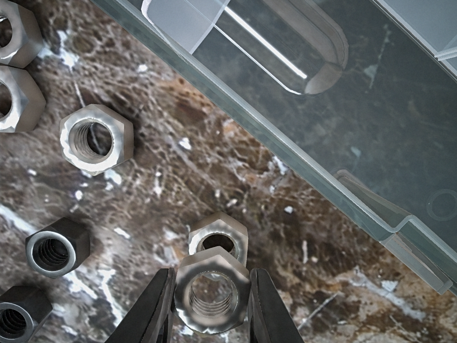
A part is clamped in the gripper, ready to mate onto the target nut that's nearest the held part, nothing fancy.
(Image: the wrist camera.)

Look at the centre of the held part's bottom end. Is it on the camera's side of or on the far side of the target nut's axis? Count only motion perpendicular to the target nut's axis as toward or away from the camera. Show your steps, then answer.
Leading end at (212,282), target nut at (217,252)
Gap along the axis ≈ 13.6 mm
Pushed straight on, it lands at (214,262)
Its miss has a component of 10.8 px away from the camera
Scale that way ≈ 2.32 px/mm
Offset = 10.8 / 2.32 = 4.7 mm
So: far side
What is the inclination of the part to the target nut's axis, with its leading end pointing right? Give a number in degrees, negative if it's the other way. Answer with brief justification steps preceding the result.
Leading end at (212,282)
10 mm back along its center line: (211,294)
If it were straight, that would be at (210,299)
The difference has a component of 0.1 px right
At about 3.12 px/mm, that's 0.1 / 3.12 = 0.0 mm
Its rear end leans asin(0.0 / 10) = 0° that way
So: 0
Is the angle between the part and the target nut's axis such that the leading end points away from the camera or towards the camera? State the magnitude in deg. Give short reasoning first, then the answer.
If it were straight, the part would be seen about 32° from end-on
It's seen about 22° from end-on
Its rear end leans 32 - 22 = 10° towards the camera, so its leading end points away from the camera
So: 10° away
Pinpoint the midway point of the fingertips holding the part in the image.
(211,285)
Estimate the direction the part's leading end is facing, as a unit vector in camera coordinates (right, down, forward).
[-0.02, -0.02, 1.00]
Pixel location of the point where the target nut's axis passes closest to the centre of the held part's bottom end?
(215,270)
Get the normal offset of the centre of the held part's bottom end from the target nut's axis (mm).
4.8
